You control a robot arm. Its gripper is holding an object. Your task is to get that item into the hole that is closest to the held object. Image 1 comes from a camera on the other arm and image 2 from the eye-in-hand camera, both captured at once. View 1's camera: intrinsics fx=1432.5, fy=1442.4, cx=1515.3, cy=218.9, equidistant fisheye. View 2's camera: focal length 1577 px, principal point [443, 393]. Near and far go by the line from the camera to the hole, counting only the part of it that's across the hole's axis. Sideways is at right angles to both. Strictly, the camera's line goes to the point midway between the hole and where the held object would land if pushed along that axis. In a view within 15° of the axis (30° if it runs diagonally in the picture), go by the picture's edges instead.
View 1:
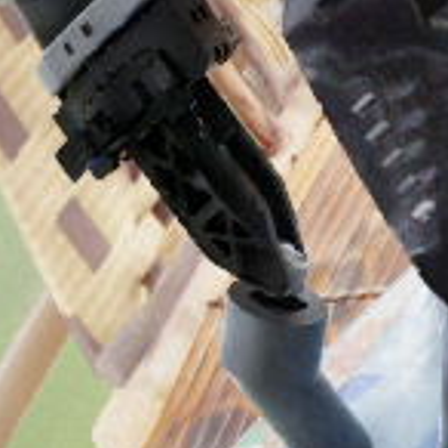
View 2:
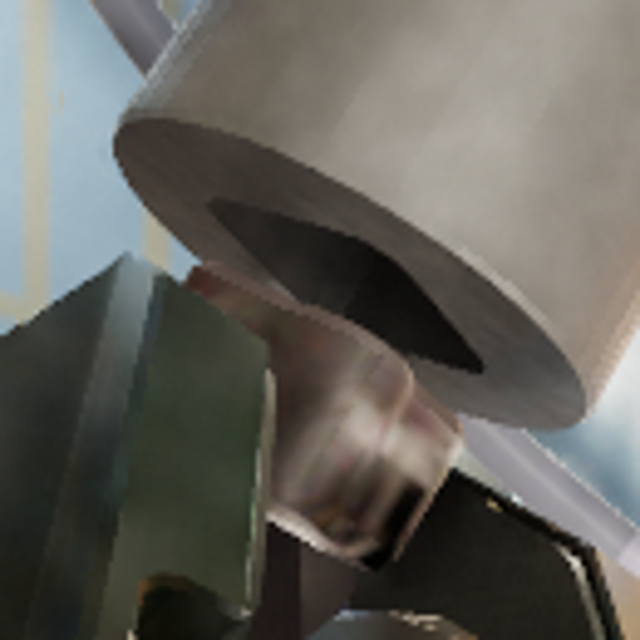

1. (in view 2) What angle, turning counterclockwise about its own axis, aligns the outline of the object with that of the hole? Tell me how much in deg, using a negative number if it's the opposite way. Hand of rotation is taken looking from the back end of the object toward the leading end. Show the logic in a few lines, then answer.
Across its leading end, its midline runs from [242, 302] to [439, 392]
Matched to the hole, that would run from [249, 308] to [433, 386]
So it's rolled about 6° clockwise
Final answer: +6
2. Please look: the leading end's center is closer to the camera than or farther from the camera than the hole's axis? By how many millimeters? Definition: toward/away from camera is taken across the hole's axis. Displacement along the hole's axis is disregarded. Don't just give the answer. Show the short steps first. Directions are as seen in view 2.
View 2: leading end at [336, 345], hole at [346, 287]
View 1: leading end at [273, 284], hole at [278, 300]
Let g be the gap along the axis, d the offset away from view 2's camera, and s the offset to the right in view 2
s ≈ 1.5 mm
In view 2 it looks 3.9 mm out along the axis: 0.96 g + 0.27 d = 3.9
In view 1 it looks -2.5 mm across the axis (right is positive): 1.0 d - 0.09 s = -2.5
Solving: g = 4.7 mm, d = -2.4 mm
Final answer: closer, 2.4 mm
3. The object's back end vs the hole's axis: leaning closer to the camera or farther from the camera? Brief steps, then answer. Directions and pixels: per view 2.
Leading end at [336, 345]
10 mm back along its center line: [262, 465]
If it were straight, that would be at [264, 465]
The difference has a component of 1.5 px farther from the camera
At about 2.23 px/mm, that's 1.5 / 2.23 = 0.7 mm
Its back end leans asin(0.7 / 10) = 4° that way, so its leading end points closer to the camera
Final answer: farther
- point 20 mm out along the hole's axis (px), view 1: [286, 245]
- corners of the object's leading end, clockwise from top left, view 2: [179, 242], [386, 333], [485, 443], [297, 354]
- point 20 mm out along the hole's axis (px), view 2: [204, 523]
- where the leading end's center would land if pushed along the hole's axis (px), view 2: [369, 290]
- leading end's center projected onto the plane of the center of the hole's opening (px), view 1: [272, 297]
